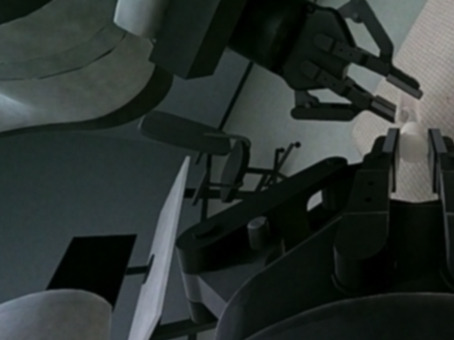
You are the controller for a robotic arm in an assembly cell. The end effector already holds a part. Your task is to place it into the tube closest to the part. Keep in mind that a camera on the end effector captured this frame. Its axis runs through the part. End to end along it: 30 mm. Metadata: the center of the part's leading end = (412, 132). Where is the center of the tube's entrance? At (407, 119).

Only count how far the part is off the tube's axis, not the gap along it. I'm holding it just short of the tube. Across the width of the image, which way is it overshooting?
To the right.
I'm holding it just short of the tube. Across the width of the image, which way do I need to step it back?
To the left.
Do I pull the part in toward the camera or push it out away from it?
Pull it in toward the camera, 4.5 mm.
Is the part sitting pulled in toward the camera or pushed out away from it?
Pushed out away from the camera, 4.5 mm.
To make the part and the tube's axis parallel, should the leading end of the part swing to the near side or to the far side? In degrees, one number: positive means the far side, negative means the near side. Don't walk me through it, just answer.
-1
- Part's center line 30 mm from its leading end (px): (413, 148)
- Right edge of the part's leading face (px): (424, 131)
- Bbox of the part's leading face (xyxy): [401, 121, 424, 143]
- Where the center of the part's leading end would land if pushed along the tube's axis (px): (412, 124)
